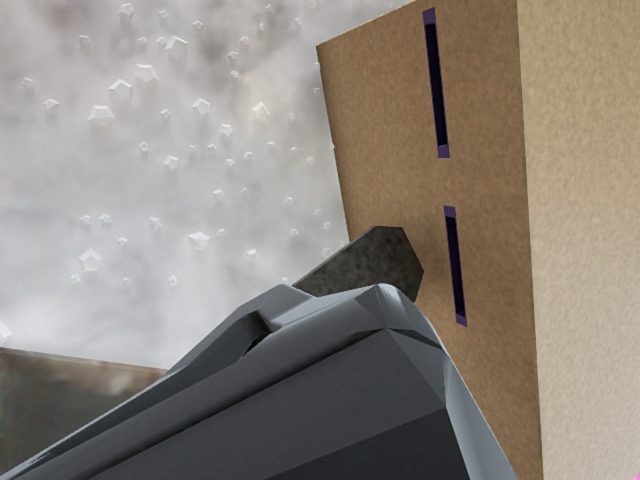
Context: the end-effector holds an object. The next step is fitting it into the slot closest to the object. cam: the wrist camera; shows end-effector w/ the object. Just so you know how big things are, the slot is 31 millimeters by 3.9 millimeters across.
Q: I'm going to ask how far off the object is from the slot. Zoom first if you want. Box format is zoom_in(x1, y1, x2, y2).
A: zoom_in(320, 110, 560, 350)
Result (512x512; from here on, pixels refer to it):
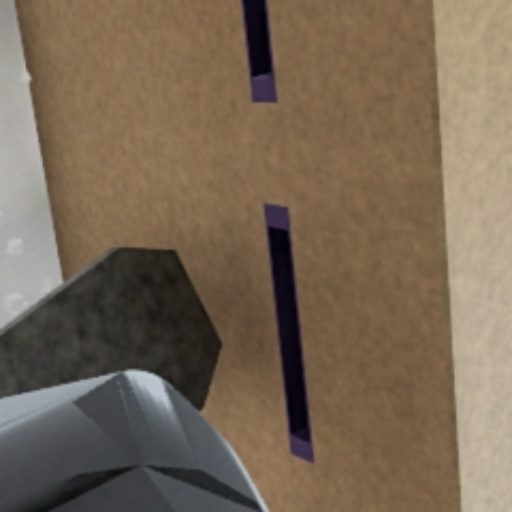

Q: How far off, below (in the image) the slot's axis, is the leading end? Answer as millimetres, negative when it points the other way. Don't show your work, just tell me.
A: -9.8

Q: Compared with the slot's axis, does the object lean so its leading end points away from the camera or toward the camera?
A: Away

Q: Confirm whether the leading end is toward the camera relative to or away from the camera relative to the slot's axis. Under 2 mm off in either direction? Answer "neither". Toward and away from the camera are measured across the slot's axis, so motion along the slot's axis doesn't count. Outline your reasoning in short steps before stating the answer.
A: Leading end at [194, 297], slot at [289, 336]
Gap along the axis ≈ 5.8 mm
Pushed straight in, it lands at [226, 286]
Its miss has a component of 39.3 px away from the camera
Scale that way ≈ 4.24 px/mm
Offset = 39.3 / 4.24 = 9.3 mm
So: Away

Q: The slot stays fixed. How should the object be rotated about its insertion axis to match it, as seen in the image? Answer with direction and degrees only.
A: clockwise 9 degrees

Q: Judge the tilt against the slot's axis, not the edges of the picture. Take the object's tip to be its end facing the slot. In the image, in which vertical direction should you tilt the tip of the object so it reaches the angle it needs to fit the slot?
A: Down

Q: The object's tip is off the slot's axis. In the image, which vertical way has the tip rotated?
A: Up

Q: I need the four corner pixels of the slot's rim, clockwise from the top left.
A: [267, 226], [288, 230], [310, 443], [290, 434]

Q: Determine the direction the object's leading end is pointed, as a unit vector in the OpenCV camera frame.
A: [0.72, -0.54, 0.44]

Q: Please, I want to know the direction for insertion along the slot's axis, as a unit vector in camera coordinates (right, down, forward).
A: [0.88, -0.28, 0.38]
